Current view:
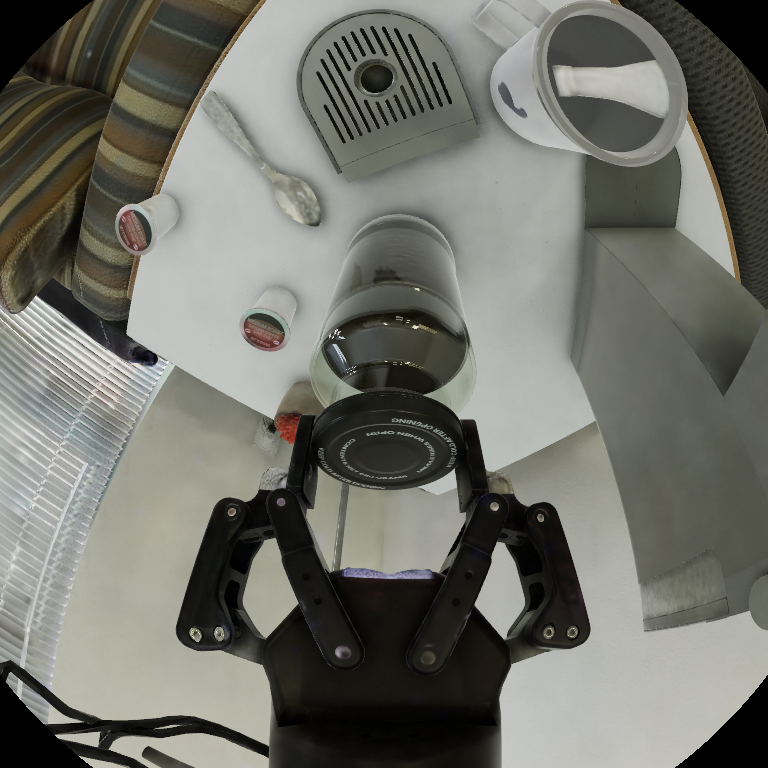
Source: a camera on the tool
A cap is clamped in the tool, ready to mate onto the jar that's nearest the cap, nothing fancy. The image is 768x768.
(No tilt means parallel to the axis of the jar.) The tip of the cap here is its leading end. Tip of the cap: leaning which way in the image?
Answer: Left
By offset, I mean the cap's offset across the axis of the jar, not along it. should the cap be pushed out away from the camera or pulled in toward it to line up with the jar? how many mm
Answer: pushed out away from the camera, 4.9 mm
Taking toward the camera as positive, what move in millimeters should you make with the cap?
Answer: -4.9 mm
